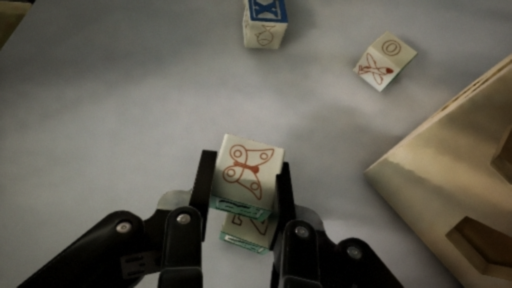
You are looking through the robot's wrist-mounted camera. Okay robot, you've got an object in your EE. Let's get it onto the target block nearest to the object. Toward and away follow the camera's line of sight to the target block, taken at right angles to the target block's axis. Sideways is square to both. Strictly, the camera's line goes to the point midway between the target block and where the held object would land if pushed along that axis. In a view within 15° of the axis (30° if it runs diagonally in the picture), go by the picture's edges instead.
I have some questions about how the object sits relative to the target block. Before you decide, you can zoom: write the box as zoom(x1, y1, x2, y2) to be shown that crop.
zoom(150, 90, 340, 280)
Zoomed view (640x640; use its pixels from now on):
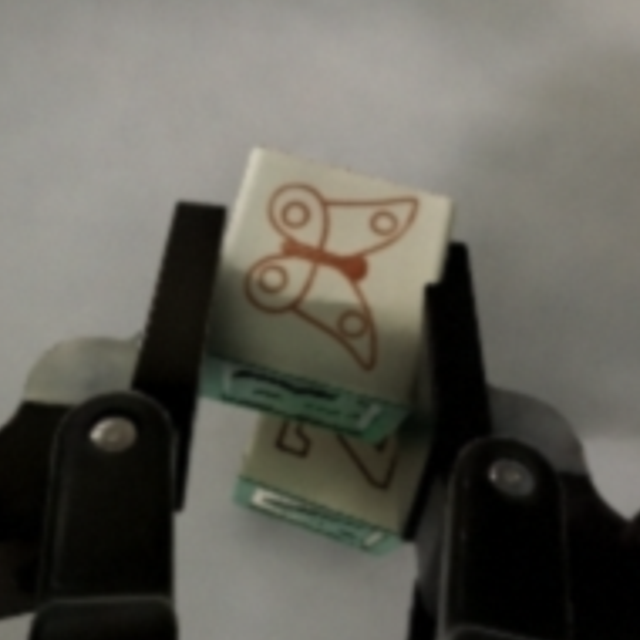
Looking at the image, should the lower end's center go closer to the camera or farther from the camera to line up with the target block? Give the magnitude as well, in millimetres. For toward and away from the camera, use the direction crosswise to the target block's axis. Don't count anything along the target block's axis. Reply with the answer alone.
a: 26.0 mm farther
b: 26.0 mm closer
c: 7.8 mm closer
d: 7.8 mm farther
c
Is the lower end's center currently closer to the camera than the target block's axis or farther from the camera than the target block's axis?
farther
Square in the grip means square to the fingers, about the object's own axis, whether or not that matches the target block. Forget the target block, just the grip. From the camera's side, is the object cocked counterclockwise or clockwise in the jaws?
clockwise
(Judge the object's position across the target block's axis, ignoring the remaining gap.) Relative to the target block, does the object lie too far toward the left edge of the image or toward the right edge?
It lies too far toward the left edge.
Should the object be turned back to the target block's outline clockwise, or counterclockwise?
clockwise
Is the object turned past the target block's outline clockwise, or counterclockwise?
counterclockwise
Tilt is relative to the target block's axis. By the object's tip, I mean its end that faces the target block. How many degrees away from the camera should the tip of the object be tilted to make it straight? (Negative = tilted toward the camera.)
-1.9°
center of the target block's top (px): (355, 415)
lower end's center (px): (310, 328)
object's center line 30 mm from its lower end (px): (334, 270)
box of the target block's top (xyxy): [234, 299, 466, 543]
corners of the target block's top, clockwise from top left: (300, 299), (466, 359), (415, 543), (234, 477)
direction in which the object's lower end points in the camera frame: [-0.15, 0.39, 0.91]
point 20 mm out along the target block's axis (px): (376, 385)
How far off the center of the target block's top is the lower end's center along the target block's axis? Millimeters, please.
Can't tell exactly when looking along the axis: about 0 to 10 mm. A side view would settle it.
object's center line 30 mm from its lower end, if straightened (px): (334, 262)
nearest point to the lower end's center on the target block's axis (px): (361, 408)
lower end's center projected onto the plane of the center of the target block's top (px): (307, 338)
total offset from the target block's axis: 15.0 mm
